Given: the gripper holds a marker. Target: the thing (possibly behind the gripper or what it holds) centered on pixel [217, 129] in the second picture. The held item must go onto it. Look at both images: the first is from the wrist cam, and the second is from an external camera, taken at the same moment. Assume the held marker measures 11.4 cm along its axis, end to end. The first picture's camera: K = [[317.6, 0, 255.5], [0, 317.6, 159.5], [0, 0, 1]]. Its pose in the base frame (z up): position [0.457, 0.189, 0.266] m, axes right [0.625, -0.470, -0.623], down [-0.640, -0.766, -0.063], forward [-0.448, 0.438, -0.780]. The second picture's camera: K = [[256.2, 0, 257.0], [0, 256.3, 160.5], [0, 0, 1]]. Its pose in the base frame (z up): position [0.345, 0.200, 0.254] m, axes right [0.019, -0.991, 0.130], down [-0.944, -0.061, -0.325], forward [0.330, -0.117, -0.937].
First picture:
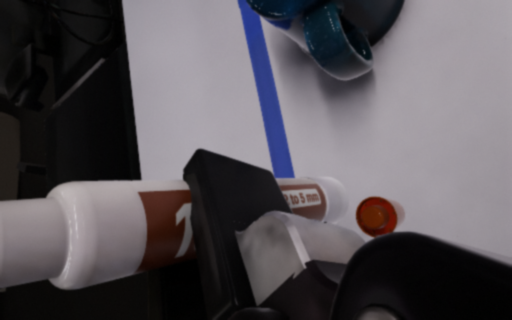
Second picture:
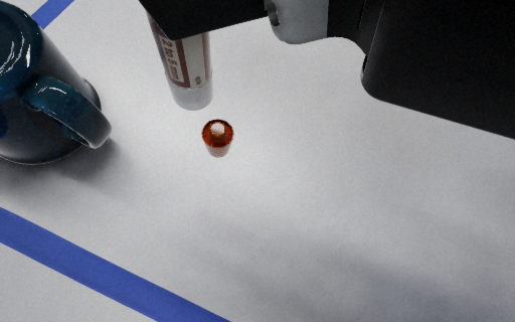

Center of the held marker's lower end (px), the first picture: (326, 200)
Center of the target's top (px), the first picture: (371, 217)
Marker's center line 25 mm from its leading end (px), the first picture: (290, 205)
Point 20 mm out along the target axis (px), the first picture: (354, 221)
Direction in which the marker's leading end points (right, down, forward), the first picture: [0.64, 0.04, 0.77]
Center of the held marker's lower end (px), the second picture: (193, 92)
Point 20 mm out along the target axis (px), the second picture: (217, 111)
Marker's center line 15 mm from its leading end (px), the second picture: (189, 71)
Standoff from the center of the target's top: 32.9 mm
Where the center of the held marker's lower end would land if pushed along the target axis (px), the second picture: (199, 126)
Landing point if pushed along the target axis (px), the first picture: (358, 197)
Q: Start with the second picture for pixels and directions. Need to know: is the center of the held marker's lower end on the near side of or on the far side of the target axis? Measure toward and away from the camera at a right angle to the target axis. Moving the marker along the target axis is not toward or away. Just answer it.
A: Far side
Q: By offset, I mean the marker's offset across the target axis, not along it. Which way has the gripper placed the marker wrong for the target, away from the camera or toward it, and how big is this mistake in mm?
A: Away from the camera, 2.7 mm.
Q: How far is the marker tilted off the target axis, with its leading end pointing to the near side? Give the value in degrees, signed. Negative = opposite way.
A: -2
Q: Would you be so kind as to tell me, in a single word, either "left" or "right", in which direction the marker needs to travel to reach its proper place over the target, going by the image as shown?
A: right
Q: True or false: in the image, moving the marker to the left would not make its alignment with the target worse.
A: False
